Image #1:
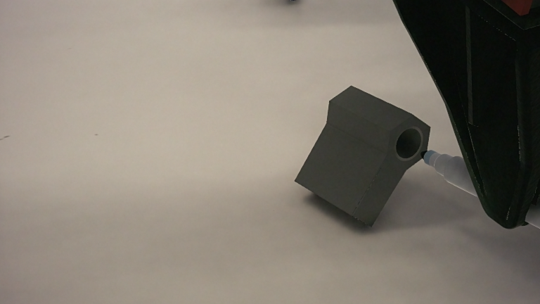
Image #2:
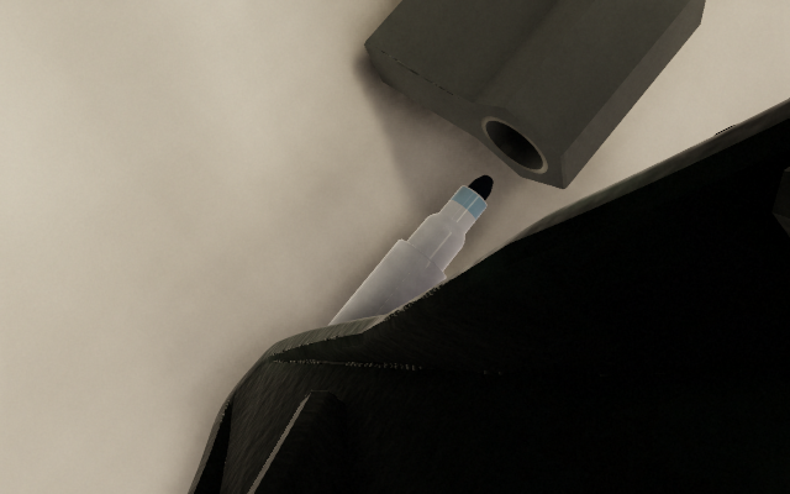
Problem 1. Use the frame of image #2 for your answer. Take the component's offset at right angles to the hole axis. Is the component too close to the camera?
No.
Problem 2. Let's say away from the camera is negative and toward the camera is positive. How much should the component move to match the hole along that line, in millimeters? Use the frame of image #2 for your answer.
+2 mm
